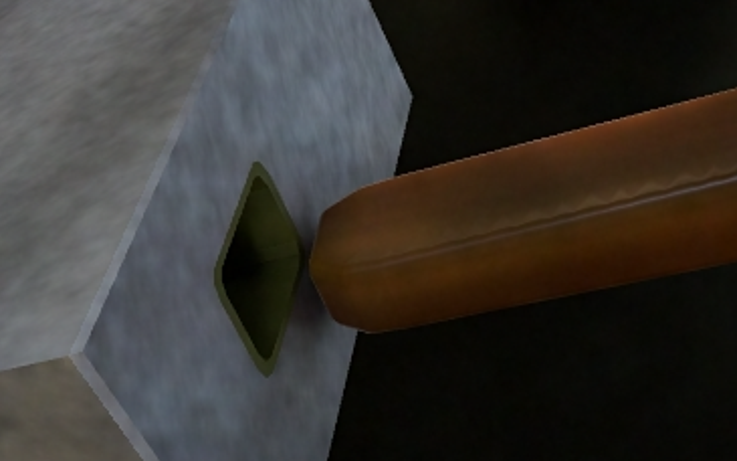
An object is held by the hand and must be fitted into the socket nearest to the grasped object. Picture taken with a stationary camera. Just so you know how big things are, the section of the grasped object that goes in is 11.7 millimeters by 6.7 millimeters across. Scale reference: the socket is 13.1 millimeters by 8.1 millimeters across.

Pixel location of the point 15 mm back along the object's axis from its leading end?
(511, 226)
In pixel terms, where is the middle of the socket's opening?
(262, 265)
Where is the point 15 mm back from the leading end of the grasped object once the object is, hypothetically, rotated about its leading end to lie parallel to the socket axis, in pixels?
(511, 224)
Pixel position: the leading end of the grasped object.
(324, 267)
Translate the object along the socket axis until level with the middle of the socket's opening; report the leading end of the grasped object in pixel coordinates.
(312, 270)
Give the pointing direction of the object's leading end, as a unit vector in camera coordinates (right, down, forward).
[-0.93, 0.20, 0.31]
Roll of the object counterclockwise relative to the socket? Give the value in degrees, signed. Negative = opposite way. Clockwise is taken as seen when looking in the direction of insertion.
2
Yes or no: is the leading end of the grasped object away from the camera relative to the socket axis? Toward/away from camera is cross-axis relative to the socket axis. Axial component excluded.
yes
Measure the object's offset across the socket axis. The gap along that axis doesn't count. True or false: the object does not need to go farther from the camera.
True
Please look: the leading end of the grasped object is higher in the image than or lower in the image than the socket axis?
lower
